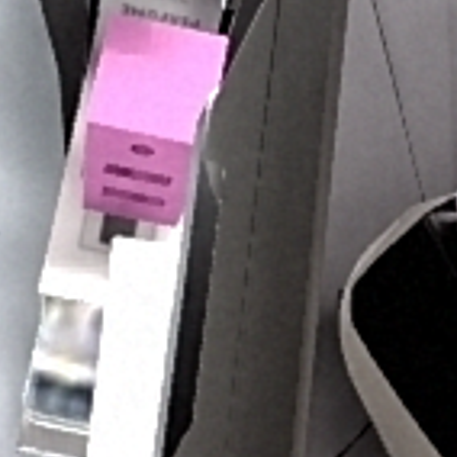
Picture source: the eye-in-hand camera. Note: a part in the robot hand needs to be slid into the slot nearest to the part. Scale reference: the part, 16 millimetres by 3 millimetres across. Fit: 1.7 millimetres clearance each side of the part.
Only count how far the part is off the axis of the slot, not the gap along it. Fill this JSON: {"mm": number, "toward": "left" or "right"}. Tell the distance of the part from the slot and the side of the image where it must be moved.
{"mm": 5.1, "toward": "left"}
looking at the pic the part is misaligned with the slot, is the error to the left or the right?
to the right
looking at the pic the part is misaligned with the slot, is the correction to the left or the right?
to the left
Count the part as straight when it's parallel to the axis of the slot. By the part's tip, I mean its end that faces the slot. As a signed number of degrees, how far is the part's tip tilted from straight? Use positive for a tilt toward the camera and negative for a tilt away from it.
-18°
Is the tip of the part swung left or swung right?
It's swung left.
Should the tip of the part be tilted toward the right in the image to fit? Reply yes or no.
yes
